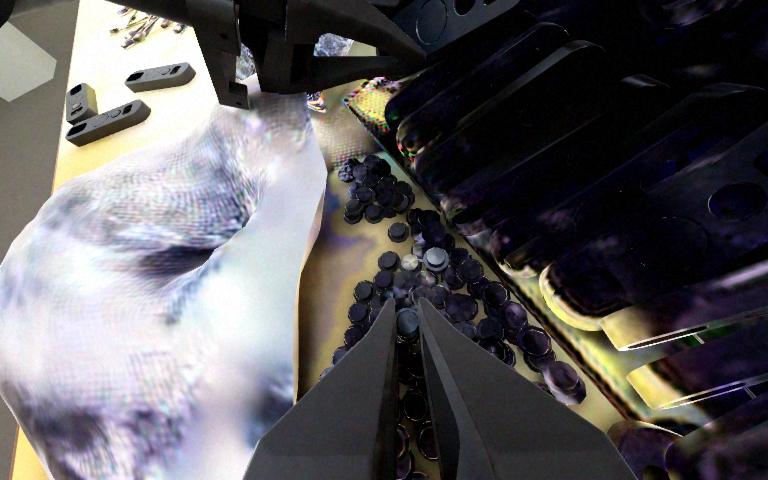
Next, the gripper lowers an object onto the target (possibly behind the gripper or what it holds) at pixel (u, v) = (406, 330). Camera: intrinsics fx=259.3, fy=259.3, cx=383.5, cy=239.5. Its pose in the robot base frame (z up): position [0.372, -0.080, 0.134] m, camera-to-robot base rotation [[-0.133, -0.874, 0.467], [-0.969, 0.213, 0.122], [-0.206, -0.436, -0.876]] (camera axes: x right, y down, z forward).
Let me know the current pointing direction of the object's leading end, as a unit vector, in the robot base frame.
[0.10, 0.14, -0.98]
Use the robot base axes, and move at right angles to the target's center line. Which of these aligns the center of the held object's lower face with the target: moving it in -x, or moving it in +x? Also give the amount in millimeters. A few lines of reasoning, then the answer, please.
Move right ≈ -1.0 mm, along [-0.14, -0.99, 0.00]
Move down in the image ≈ 2.7 mm, along [-0.99, 0.14, 0.00]
x: -1.0 × -0.14 + 2.7 × -0.99 = -2.5 mm
So: 2.5 mm -x
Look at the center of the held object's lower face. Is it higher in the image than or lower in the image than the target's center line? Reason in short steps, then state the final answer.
Leading end at (407, 322), target at (406, 330)
Gap along the axis ≈ 6.0 mm
Pushed straight on, it lands at (408, 324)
Its miss has a component of 5.9 px up in the image
Scale that way ≈ 2.21 px/mm
Offset = 5.9 / 2.21 = 2.7 mm
So: higher
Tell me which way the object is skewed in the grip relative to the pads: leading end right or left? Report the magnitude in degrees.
1° left
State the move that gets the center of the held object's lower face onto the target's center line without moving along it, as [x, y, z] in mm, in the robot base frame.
[-2.5, 1.4, 0.0]
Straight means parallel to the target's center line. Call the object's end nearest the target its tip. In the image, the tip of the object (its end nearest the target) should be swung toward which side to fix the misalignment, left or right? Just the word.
right
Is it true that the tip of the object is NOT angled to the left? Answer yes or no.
no
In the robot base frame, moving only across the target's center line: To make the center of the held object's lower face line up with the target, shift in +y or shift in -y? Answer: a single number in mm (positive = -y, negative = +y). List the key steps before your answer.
Move right ≈ -1.0 mm, along [-0.14, -0.99, 0.00]
Move down in the image ≈ 2.7 mm, along [-0.99, 0.14, 0.00]
y: -1.0 × -0.99 + 2.7 × 0.14 = 1.4 mm
So: -1.4
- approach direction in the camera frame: [0.21, 0.44, 0.88]
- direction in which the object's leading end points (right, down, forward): [0.05, 0.38, 0.92]
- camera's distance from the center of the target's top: 13.0 cm
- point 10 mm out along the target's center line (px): (404, 327)
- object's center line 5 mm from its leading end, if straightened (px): (405, 320)
